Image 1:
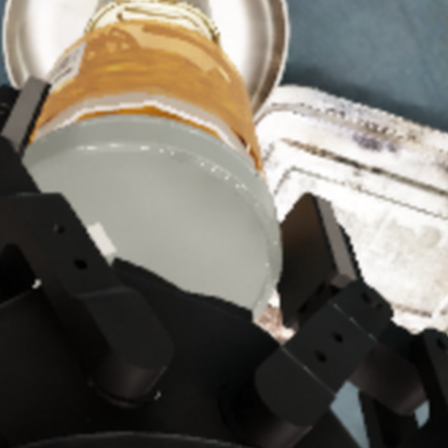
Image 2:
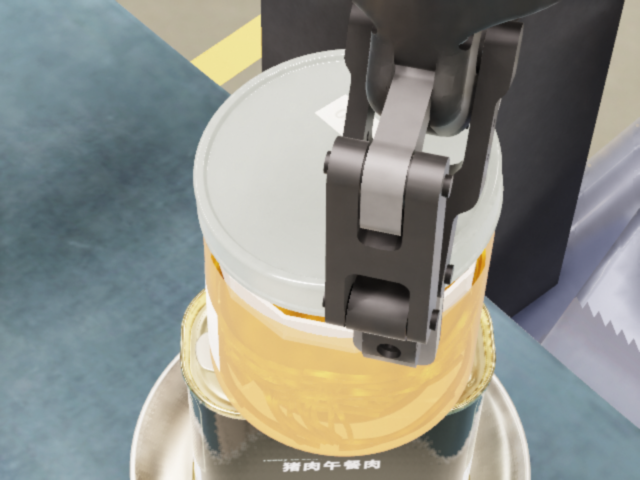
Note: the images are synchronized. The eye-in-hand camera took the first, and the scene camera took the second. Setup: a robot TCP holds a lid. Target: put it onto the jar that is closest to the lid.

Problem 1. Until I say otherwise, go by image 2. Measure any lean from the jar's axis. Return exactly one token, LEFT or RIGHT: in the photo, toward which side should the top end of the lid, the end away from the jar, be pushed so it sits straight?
RIGHT
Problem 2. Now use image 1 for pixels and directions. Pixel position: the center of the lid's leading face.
(131, 236)
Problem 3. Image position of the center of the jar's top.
(134, 214)
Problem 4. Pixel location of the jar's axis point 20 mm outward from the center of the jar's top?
(131, 253)
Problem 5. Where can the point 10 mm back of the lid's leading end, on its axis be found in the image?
(129, 259)
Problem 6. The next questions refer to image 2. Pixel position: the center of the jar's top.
(348, 217)
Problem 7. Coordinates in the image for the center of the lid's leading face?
(349, 190)
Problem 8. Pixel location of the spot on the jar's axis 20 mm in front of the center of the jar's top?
(350, 173)
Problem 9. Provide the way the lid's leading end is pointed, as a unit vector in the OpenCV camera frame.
[0.07, 0.59, 0.80]
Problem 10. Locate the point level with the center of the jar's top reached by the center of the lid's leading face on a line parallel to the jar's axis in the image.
(347, 216)
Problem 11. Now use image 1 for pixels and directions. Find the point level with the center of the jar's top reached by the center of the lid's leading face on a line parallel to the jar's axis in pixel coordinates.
(133, 214)
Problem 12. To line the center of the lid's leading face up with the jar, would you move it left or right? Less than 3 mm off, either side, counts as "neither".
neither
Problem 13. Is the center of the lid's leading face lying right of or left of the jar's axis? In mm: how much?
0.4 mm left
